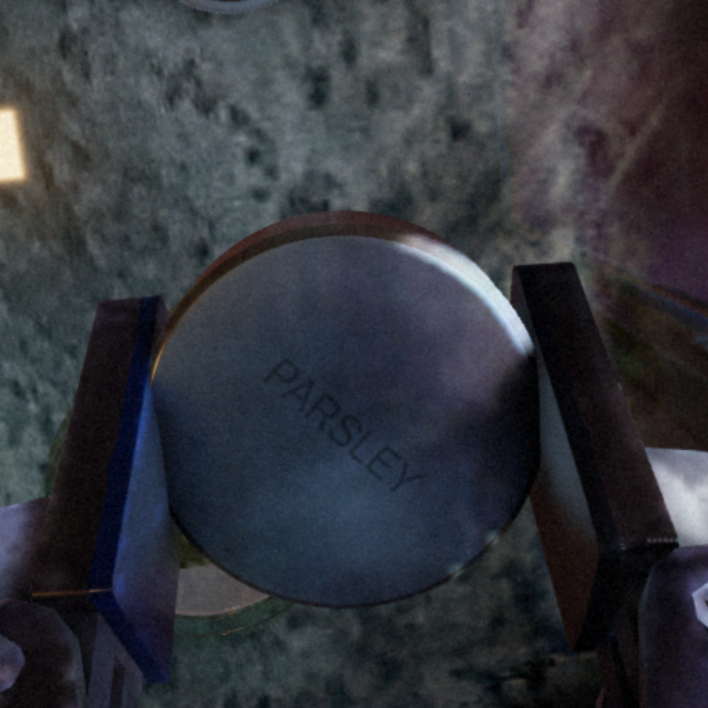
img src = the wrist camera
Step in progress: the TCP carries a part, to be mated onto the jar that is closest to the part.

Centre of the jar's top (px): (189, 516)
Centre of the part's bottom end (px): (343, 390)
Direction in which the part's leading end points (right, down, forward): [-0.01, -0.21, 0.98]
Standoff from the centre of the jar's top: 6.2 mm
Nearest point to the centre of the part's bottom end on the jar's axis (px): (181, 538)
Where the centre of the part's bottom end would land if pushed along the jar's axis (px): (343, 376)
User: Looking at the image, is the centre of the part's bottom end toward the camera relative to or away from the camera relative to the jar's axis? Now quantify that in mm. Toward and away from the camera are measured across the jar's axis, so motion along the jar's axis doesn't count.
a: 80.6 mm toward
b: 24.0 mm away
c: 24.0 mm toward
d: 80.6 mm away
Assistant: c
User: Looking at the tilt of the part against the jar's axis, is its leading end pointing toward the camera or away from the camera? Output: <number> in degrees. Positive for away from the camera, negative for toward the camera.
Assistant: -1
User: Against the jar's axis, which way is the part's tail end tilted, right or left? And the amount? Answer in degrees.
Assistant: 1° right
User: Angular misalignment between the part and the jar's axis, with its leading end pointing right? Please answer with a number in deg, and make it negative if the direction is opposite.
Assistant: -1
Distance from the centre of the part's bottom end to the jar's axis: 28.5 mm
